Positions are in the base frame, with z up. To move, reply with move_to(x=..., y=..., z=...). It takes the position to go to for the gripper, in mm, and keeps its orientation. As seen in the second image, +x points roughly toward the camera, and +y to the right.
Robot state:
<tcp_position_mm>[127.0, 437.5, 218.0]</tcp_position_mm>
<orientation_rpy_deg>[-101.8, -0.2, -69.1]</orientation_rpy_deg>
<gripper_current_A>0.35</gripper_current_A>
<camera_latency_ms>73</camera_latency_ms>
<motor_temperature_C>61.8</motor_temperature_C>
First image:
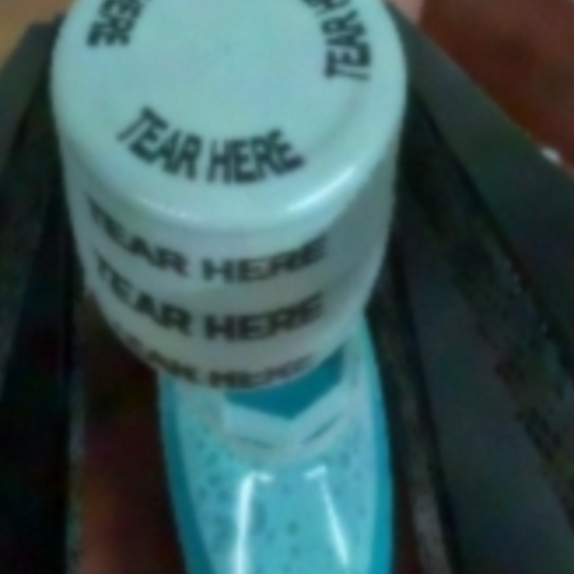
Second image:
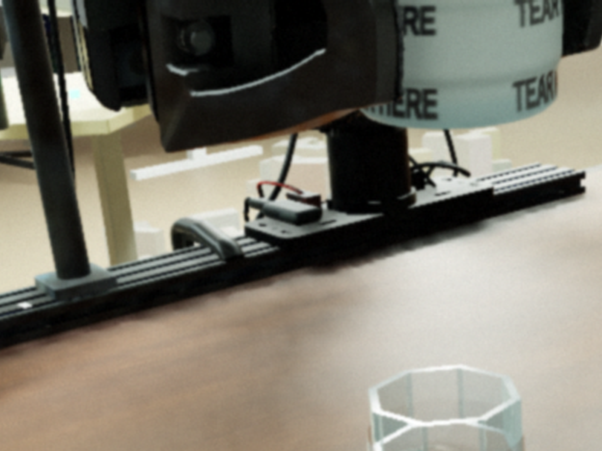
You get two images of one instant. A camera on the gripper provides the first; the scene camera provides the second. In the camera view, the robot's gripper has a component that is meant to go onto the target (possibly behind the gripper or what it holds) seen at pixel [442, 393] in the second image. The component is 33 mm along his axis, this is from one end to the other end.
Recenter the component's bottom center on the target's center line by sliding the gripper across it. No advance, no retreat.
move_to(x=132.4, y=432.9, z=218.0)
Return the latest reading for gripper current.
0.35 A
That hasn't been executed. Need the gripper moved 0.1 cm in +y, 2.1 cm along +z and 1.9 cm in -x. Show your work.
Now at [127.0, 437.5, 218.0]
Move by [-19.0, 1.0, 21.0]
x: 127.0 - 19.0 = 108.0
y: 437.5 + 1.0 = 438.5
z: 218.0 + 21.0 = 239.0
Final answer: move_to(x=108.0, y=438.5, z=239.0)
